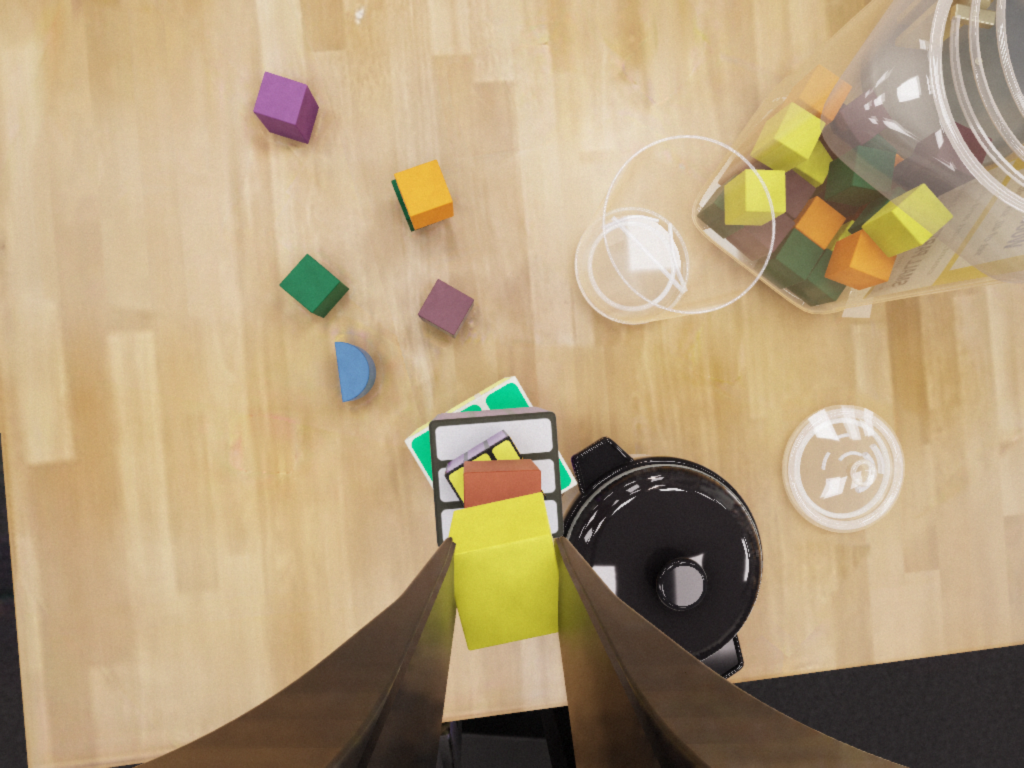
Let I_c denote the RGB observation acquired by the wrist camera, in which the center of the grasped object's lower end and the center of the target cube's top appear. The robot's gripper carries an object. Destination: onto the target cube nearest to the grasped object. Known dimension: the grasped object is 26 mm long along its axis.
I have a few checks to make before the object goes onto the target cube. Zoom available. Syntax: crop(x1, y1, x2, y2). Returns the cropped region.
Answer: crop(420, 430, 610, 620)
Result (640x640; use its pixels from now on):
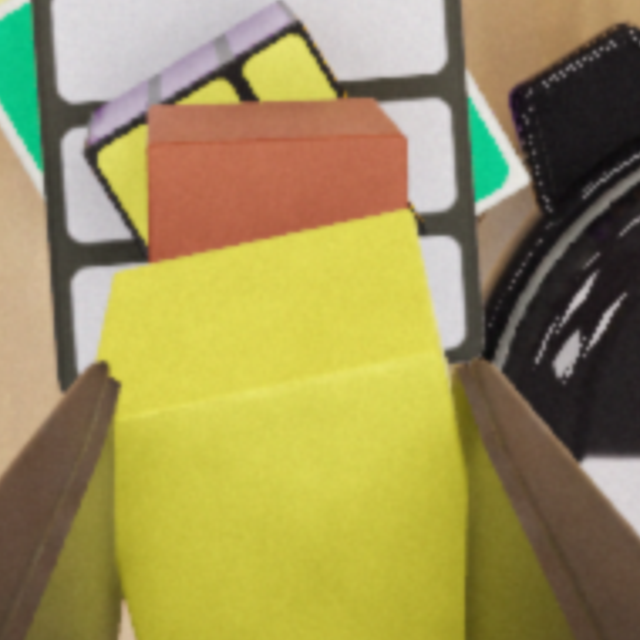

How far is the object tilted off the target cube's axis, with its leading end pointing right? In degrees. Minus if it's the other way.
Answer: 4

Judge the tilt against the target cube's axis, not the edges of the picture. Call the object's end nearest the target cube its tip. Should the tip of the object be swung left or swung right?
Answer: It should be swung left.

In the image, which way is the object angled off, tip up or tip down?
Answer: Tip up

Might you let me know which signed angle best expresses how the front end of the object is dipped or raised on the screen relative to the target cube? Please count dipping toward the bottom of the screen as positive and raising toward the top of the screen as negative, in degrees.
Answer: -11°

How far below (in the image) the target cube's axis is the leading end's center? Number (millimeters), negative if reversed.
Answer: 3

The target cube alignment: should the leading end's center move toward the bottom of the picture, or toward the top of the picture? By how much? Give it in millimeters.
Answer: 3 mm up

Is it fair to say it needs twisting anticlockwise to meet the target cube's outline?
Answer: No

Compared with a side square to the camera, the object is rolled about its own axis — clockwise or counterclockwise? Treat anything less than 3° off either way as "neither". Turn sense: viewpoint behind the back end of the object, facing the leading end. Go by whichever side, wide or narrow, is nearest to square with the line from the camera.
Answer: Counterclockwise

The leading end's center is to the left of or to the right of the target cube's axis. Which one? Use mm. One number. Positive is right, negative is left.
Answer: 0

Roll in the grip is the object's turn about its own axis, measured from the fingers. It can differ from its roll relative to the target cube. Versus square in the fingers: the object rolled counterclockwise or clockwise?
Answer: Counterclockwise
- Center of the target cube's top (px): (281, 270)
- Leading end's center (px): (294, 376)
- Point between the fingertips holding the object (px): (276, 396)
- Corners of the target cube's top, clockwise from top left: (144, 143), (409, 132), (415, 396), (151, 410)
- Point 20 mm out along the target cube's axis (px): (297, 327)
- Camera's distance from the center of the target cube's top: 17.4 cm

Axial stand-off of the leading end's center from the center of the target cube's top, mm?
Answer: Can't tell exactly from nearly end-on: probably 10 to 29 mm. A look from the side would help.
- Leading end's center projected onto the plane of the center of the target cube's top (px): (276, 306)
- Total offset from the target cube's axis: 3 mm
